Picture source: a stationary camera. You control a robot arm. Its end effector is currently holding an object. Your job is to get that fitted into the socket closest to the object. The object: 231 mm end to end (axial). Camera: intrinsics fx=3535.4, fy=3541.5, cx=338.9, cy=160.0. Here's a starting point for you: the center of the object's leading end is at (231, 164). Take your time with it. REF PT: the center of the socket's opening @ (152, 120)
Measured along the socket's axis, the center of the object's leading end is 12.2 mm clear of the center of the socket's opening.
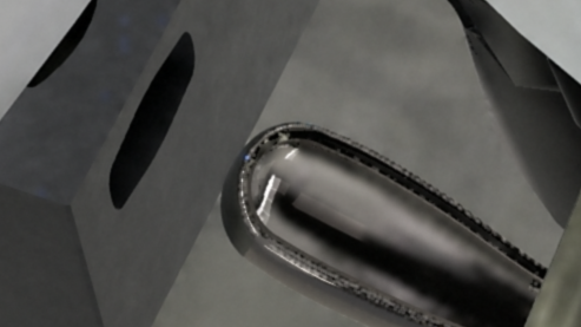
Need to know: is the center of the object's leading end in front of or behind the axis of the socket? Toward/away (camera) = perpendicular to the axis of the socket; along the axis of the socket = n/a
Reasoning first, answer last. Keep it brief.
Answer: Leading end at (231, 164), socket at (152, 120)
Gap along the axis ≈ 12.2 mm
Pushed straight in, it lands at (142, 135)
Its miss has a component of 5.1 px toward the viewer
Scale that way ≈ 2.62 px/mm
Offset = 5.1 / 2.62 = 1.9 mm
Answer: in front

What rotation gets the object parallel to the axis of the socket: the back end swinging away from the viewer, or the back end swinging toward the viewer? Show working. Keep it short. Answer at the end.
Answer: If it were straight, the object would be seen about 72° from end-on
It's seen about 93° from end-on
Its back end leans 93 - 72 = 21° away from the viewer, so its leading end points toward the viewer
Answer: toward

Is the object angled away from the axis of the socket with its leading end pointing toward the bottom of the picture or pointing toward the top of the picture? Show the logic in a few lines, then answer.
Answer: Leading end at (231, 164)
30 mm back along its center line: (444, 280)
If it were straight, that would be at (456, 239)
The difference has a component of 43.2 px toward the bottom of the picture
At about 8.19 px/mm, that's 43.2 / 8.19 = 5.3 mm
Its back end leans asin(5.3 / 30) = 10° that way, so its leading end points toward the top of the picture
Answer: up
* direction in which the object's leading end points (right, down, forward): [-0.88, -0.47, -0.08]
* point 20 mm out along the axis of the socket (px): (299, 168)
